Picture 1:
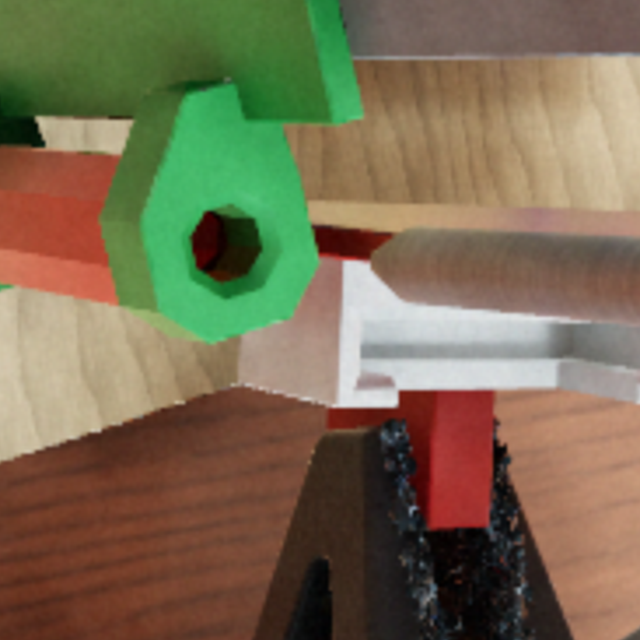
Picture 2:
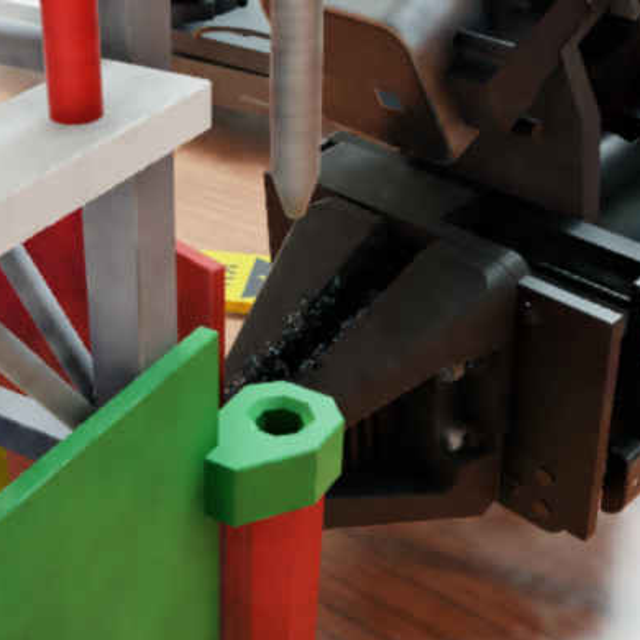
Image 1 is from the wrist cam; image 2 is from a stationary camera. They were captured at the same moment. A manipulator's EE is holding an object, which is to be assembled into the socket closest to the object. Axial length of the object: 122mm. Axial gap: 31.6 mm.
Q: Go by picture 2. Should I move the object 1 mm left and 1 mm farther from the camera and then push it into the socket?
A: Yes. It's already straight, so go ahead.
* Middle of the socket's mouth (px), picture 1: (232, 243)
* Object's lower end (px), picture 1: (381, 262)
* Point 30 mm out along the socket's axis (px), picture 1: (389, 263)
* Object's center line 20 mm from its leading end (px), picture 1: (512, 271)
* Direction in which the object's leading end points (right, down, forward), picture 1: [-0.53, 0.00, 0.85]
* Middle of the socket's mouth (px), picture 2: (279, 415)
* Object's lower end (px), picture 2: (294, 215)
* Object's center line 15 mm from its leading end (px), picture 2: (295, 101)
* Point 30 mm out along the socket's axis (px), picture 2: (286, 223)
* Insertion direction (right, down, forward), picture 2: [0.02, 0.85, 0.52]
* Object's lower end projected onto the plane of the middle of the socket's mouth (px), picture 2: (287, 420)
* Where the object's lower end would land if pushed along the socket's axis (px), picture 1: (215, 242)
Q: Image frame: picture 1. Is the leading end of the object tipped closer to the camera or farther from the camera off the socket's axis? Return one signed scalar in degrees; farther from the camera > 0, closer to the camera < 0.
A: -1
